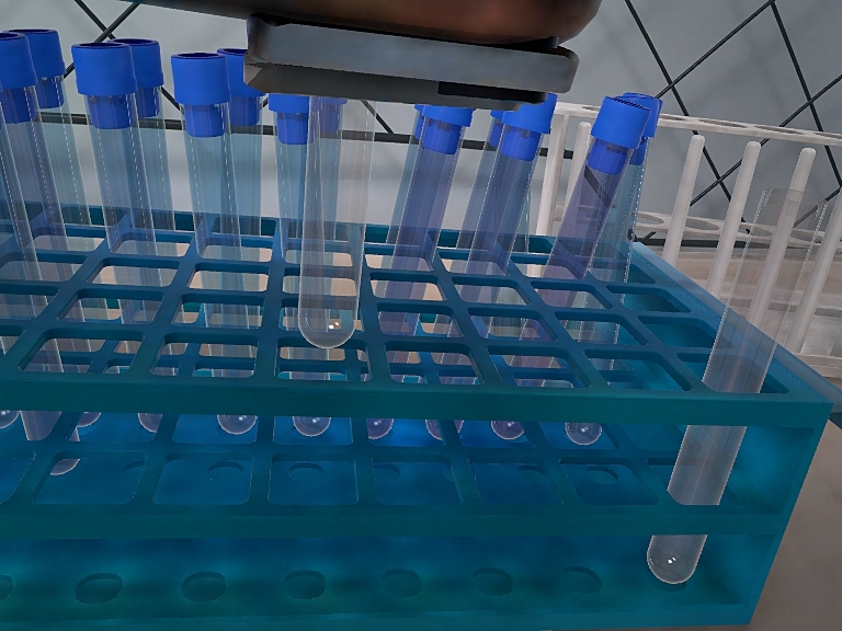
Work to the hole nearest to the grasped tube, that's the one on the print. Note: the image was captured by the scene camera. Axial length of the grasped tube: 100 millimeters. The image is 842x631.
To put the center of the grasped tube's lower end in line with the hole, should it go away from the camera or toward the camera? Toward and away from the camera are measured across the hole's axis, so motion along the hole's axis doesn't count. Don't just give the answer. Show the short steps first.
Lower end at (325, 344), hole at (323, 357)
Gap along the axis ≈ 1.6 mm
Pushed straight in, it lands at (325, 351)
Its miss has a component of 6.3 px away from the camera
Scale that way ≈ 2.2 px/mm
Offset = 6.3 / 2.2 = 2.9 mm
Answer: Toward
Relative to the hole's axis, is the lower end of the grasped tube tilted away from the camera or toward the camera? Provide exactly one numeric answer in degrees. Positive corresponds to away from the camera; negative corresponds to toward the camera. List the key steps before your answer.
If it were straight, the grasped tube would be seen about 64° from end-on
It's seen about 61° from end-on
Its top leans 64 - 61 = 3° toward the camera, so its lower end points away from the camera
Answer: 3
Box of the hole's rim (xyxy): [273, 336, 372, 381]
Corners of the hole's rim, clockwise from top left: (277, 336), (366, 340), (372, 381), (273, 378)
